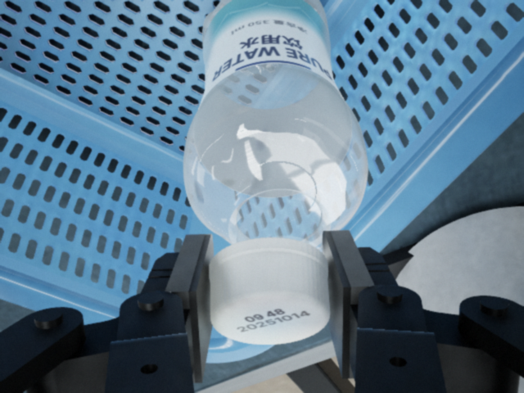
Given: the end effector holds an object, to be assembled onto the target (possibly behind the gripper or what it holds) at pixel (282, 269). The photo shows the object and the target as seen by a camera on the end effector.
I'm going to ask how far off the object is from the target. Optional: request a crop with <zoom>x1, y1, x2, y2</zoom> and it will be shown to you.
<zoom>160, 150, 360, 350</zoom>
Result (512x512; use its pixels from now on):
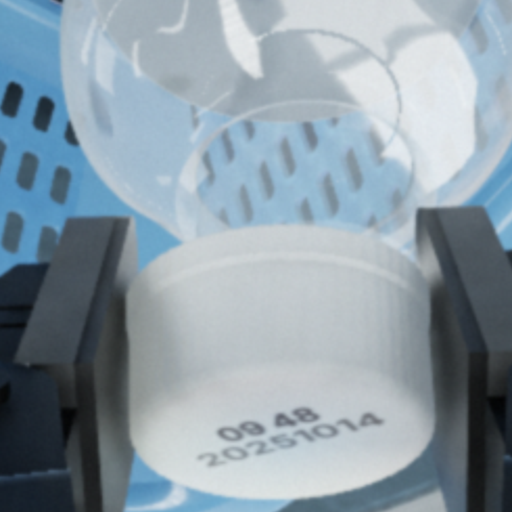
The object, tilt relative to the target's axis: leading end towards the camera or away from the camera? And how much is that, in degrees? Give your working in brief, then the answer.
If it were straight, the object would be seen about 46° from end-on
It's seen about 61° from end-on
Its back end leans 61 - 46 = 15° away from the camera, so its leading end points towards the camera
So: 15° towards
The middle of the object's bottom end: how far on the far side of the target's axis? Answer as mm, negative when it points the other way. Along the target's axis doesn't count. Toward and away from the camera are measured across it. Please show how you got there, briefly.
Leading end at (277, 304), target at (313, 306)
Gap along the axis ≈ 5.7 mm
Pushed straight on, it lands at (275, 264)
Its miss has a component of 44.4 px towards the camera
Scale that way ≈ 6.79 px/mm
Offset = 44.4 / 6.79 = 6.5 mm
So: -6.5
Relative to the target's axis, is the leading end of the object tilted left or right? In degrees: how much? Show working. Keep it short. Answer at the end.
Leading end at (277, 304)
10 mm back along its center line: (281, 396)
If it were straight, that would be at (281, 381)
The difference has a component of 1.0 px left
At about 10.45 px/mm, that's 1.0 / 10.45 = 0.1 mm
Its back end leans asin(0.1 / 10) = 1° that way, so its leading end points right
So: 1° right
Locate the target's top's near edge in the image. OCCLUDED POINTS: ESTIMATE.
(309, 219)
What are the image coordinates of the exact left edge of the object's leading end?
(125, 312)
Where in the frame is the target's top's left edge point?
(195, 313)
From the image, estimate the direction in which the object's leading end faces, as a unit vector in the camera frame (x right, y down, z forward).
[-0.03, -0.81, 0.59]
